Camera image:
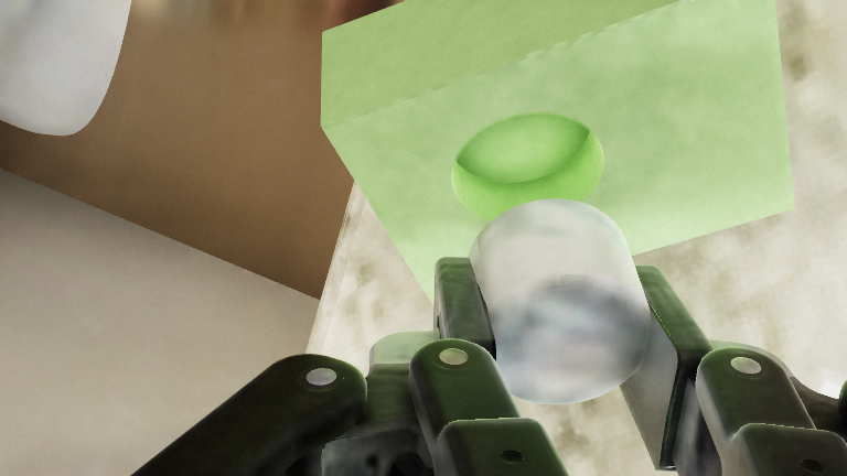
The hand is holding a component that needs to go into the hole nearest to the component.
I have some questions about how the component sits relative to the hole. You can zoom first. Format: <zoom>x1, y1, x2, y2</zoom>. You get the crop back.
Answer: <zoom>370, 0, 790, 420</zoom>
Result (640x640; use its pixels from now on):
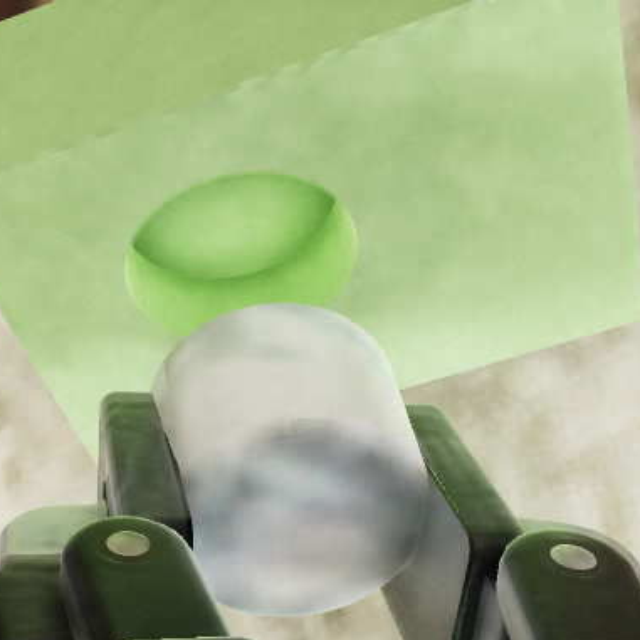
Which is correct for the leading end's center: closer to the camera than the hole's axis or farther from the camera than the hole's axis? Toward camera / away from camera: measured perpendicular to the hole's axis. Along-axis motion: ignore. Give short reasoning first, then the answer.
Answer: Leading end at (270,405), hole at (240,262)
Gap along the axis ≈ 28.1 mm
Pushed straight in, it lands at (237,251)
Its miss has a component of 10.8 px closer to the camera
Scale that way ≈ 5.17 px/mm
Offset = 10.8 / 5.17 = 2.1 mm
Answer: closer
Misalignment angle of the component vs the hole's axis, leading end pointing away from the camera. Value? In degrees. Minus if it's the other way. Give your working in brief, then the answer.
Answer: If it were straight, the component would be seen about 51° from end-on
It's seen about 39° from end-on
Its rear end leans 51 - 39 = 12° closer to the camera, so its leading end points farther from the camera
Answer: 12
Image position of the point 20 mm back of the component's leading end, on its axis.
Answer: (294,515)
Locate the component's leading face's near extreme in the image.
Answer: (249,306)
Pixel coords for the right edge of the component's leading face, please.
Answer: (394,380)
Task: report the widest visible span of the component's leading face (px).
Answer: 248 px
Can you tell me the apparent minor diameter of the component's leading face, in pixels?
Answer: 191 px
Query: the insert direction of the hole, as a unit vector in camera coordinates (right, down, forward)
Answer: [-0.07, -0.74, 0.67]
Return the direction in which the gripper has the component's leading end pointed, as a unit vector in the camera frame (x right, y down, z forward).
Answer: [-0.02, -0.59, 0.81]
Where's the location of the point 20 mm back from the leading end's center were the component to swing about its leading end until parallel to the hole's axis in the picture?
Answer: (298,538)
